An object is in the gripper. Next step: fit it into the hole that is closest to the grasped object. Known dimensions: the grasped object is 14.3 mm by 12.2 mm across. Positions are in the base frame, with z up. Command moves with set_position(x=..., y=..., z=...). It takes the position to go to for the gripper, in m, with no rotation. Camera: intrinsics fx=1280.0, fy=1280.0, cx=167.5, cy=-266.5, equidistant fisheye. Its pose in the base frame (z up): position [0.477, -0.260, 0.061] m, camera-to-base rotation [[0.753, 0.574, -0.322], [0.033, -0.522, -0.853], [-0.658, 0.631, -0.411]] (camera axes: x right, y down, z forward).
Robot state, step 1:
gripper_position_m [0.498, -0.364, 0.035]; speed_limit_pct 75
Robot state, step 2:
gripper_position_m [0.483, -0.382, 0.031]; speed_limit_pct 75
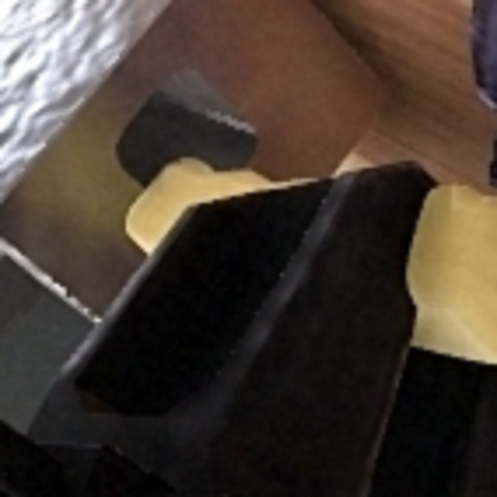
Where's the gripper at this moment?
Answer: [0.483, -0.382, 0.031]

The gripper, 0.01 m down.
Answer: set_position(x=0.483, y=-0.382, z=0.021)

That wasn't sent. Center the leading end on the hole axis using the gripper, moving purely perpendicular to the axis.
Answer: set_position(x=0.480, y=-0.380, z=0.023)

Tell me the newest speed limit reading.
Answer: 75%
